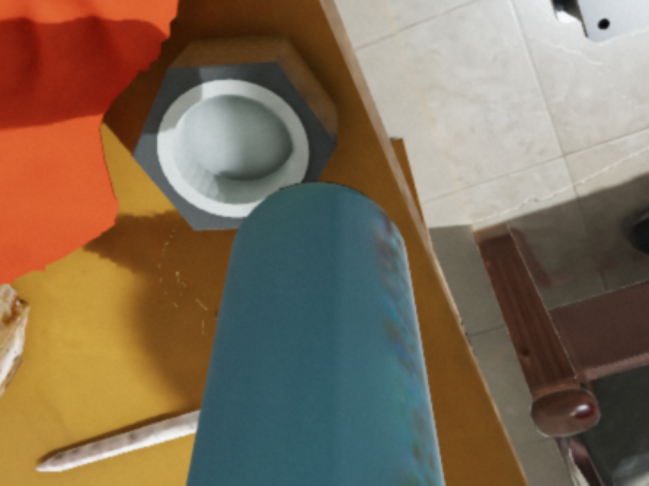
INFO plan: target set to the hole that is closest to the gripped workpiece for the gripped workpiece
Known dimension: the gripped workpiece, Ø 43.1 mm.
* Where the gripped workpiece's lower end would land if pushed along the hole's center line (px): [323, 122]
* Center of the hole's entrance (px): [232, 151]

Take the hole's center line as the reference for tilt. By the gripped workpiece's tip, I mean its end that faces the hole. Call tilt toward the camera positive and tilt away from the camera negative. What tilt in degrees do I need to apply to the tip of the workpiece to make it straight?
-6°

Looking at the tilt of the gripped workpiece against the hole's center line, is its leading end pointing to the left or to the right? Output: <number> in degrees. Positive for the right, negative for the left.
-2

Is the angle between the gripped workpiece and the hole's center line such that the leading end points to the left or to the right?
Left

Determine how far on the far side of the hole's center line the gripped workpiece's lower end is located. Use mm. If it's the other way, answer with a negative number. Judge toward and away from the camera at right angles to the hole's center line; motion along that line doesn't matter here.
-20

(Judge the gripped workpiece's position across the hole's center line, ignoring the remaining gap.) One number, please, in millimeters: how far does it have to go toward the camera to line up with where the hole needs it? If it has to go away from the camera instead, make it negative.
-20 mm
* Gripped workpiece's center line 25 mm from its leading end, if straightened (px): [315, 311]
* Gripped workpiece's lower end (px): [318, 241]
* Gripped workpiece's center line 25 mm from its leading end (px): [317, 321]
